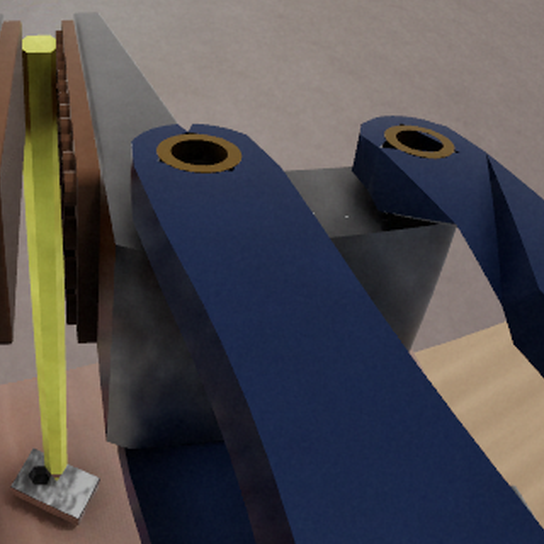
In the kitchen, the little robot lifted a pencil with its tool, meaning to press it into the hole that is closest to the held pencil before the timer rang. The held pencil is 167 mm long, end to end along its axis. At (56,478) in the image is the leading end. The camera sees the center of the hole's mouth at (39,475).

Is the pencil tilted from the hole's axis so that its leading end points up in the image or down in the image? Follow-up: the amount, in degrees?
Down, 12.1°
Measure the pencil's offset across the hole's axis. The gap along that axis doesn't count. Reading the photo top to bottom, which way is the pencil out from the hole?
Toward the bottom
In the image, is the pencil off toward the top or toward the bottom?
Bottom
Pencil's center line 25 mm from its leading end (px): (55,450)
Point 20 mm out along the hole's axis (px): (37,464)
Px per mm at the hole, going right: 2.8
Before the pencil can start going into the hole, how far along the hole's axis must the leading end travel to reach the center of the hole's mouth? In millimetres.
Hard to tell when looking along the axis: probably 0 to 17 mm. A look from the side would settle it.
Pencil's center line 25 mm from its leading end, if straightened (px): (55,464)
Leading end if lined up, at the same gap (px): (39,473)
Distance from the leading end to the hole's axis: 6.6 mm
